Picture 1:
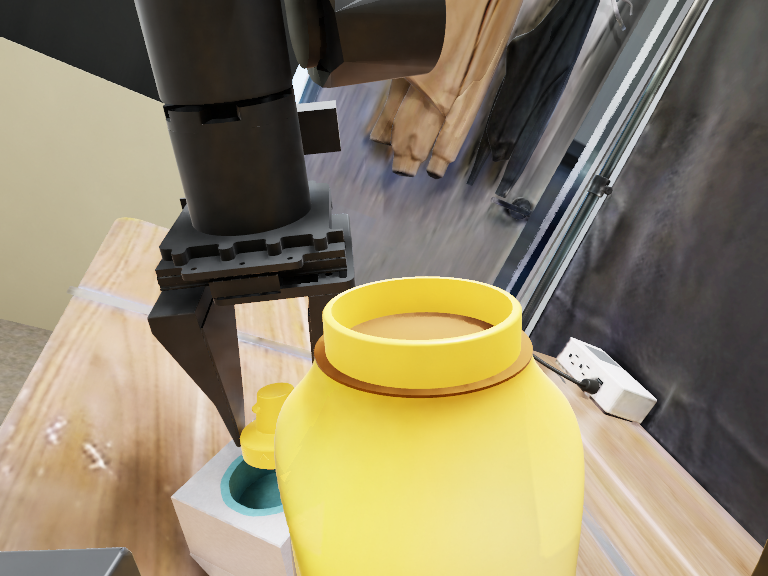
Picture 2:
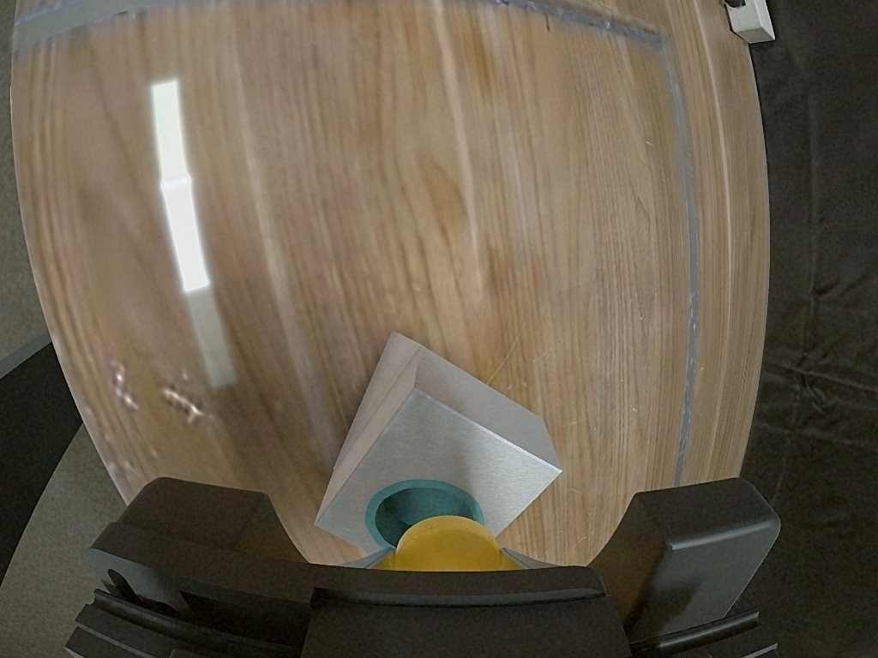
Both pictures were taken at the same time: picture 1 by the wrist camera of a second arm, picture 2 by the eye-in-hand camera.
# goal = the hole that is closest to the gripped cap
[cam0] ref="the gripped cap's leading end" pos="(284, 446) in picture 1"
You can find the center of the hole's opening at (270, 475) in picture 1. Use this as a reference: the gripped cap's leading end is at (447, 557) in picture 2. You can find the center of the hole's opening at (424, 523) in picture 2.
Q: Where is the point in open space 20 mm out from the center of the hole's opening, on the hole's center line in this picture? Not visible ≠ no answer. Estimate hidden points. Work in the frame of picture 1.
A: (263, 446)

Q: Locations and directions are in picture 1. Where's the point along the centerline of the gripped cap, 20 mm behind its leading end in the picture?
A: (278, 409)

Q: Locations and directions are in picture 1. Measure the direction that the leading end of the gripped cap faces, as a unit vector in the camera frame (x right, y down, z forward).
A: [0.10, 0.96, 0.25]

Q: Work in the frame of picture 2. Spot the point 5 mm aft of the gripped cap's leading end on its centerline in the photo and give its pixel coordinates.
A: (447, 564)

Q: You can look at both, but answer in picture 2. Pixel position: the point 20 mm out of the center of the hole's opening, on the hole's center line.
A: (422, 558)

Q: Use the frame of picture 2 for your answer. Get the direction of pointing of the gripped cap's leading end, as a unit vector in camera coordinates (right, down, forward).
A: [0.02, -0.10, 0.99]

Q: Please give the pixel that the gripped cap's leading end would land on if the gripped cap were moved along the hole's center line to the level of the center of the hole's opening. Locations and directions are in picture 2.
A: (447, 525)

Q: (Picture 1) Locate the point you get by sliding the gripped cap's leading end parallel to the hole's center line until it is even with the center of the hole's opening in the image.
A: (290, 474)

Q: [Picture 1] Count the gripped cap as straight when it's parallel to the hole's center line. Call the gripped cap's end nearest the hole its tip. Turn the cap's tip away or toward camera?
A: away

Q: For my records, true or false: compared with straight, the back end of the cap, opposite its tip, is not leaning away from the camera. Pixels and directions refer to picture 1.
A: False

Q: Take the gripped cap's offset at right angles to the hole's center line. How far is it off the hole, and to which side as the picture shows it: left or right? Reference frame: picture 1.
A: 9.6 mm to the right

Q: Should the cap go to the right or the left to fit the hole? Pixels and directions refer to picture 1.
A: It should go to the left.

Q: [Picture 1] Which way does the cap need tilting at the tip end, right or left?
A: Right

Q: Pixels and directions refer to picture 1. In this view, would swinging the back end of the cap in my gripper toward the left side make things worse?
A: No
